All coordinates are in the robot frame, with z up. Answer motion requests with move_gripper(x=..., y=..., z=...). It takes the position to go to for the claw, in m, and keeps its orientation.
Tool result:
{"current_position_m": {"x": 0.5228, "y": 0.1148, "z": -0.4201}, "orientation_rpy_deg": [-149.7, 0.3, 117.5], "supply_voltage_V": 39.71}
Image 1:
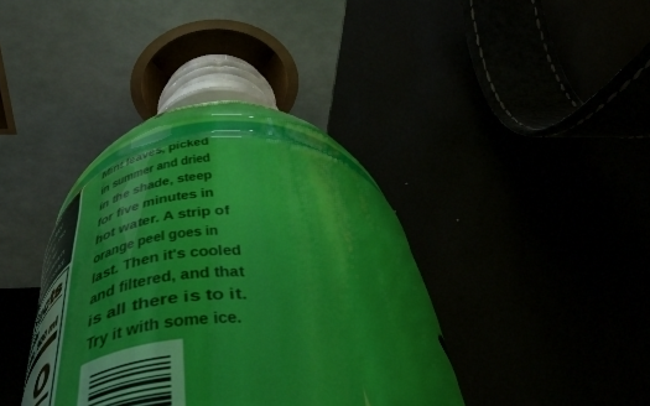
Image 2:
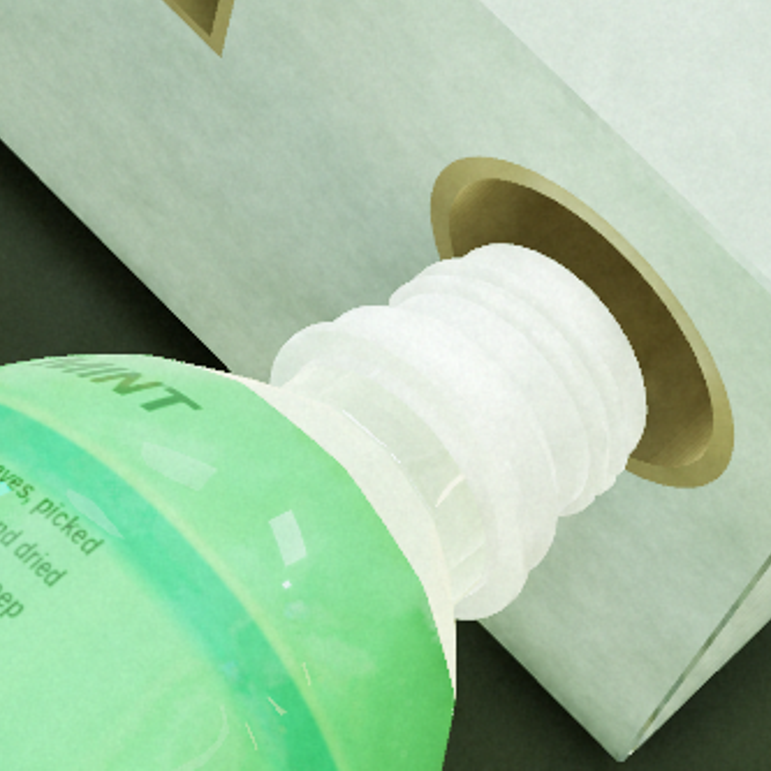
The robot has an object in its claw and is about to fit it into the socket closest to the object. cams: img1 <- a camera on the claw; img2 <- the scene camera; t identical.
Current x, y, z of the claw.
{"x": 0.5228, "y": 0.1148, "z": -0.4201}
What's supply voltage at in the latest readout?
39.71 V
